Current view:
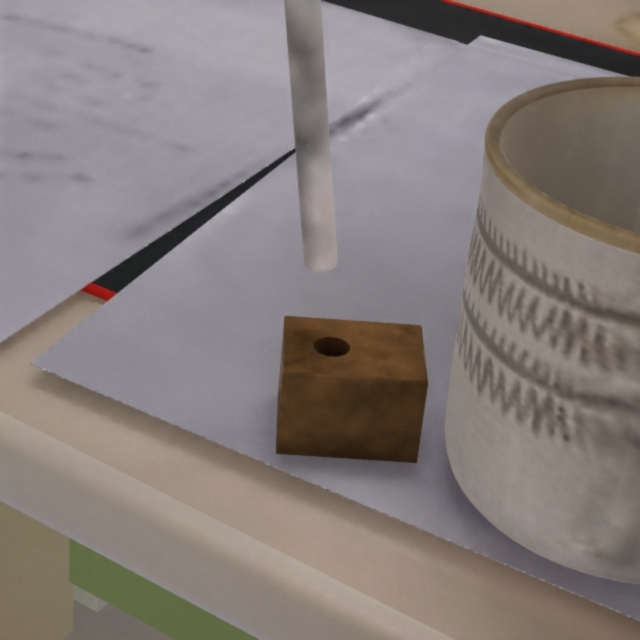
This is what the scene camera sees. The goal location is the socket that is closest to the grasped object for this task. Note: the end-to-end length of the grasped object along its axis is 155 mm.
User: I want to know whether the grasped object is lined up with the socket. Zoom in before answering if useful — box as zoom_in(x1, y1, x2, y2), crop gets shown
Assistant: zoom_in(220, 150, 450, 380)
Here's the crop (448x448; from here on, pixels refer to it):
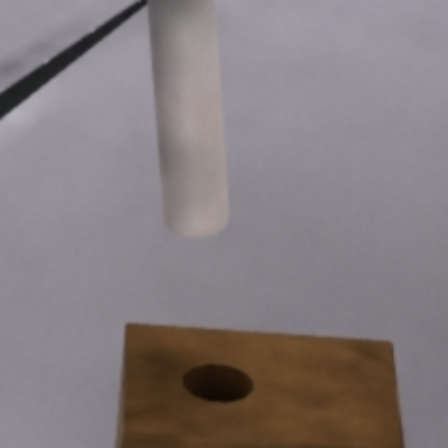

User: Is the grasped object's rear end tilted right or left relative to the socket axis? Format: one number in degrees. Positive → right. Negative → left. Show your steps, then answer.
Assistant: Leading end at (197, 227)
20 mm back along its center line: (186, 73)
If it were straight, that would be at (211, 76)
The difference has a component of 25.8 px left
At about 8.65 px/mm, that's 25.8 / 8.65 = 3.0 mm
Its rear end leans asin(3.0 / 20) = 9° that way, so its leading end points right
=> -9

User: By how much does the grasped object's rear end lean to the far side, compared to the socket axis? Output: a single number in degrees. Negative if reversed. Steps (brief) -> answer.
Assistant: Leading end at (197, 227)
20 mm back along its center line: (186, 73)
If it were straight, that would be at (211, 76)
The difference has a component of 3.1 px to the far side
At about 3.83 px/mm, that's 3.1 / 3.83 = 0.8 mm
Its rear end leans asin(0.8 / 20) = 2° that way, so its leading end points to the near side
=> 2

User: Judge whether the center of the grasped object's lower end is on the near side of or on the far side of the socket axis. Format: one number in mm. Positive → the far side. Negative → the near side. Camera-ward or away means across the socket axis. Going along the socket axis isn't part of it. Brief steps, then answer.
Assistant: Leading end at (197, 227), socket at (218, 383)
Gap along the axis ≈ 16.5 mm
Pushed straight in, it lands at (185, 345)
Its miss has a component of 34.0 px to the far side
Scale that way ≈ 4.35 px/mm
Offset = 34.0 / 4.35 = 7.8 mm
=> 7.8

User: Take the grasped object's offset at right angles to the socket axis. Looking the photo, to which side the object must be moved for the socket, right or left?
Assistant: Right

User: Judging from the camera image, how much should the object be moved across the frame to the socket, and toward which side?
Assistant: 4.3 mm toward the right
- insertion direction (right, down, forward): [-0.08, 0.85, 0.51]
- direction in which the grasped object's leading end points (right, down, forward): [0.06, 0.88, 0.47]
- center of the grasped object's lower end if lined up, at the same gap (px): (230, 263)
